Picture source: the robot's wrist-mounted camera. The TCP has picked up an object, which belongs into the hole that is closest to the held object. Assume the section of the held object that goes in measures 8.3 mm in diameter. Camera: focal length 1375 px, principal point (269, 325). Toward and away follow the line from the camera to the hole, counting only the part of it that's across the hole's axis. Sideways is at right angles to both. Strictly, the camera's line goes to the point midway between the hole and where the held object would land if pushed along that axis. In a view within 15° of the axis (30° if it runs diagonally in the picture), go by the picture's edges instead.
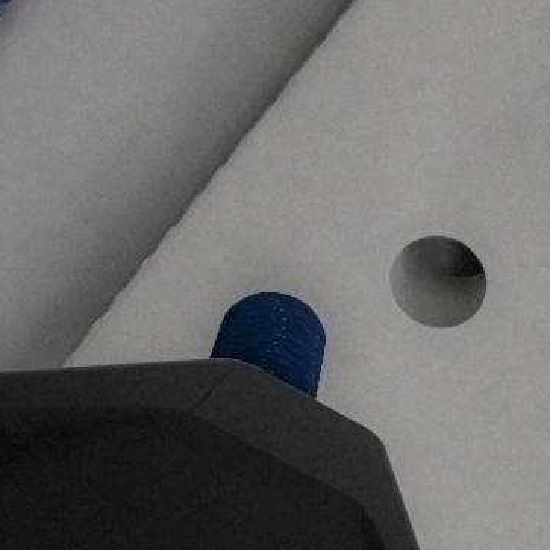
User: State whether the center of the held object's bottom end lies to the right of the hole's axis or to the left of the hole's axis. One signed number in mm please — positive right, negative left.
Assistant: -9.5

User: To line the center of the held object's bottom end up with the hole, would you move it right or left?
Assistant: Right

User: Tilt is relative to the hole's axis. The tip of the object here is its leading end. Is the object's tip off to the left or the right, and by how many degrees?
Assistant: The left, 11°

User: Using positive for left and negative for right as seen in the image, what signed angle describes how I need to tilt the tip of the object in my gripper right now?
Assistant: -11°

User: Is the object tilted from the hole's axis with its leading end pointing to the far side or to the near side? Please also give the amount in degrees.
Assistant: Near side, 1 degree

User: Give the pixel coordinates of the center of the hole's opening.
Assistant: (437, 282)

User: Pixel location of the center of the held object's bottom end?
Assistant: (272, 337)

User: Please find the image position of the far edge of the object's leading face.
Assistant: (248, 377)

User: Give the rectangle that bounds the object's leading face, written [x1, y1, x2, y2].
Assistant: [219, 289, 326, 383]

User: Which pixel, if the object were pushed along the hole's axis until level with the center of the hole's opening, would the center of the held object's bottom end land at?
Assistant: (351, 230)

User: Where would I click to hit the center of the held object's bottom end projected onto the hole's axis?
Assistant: (378, 401)
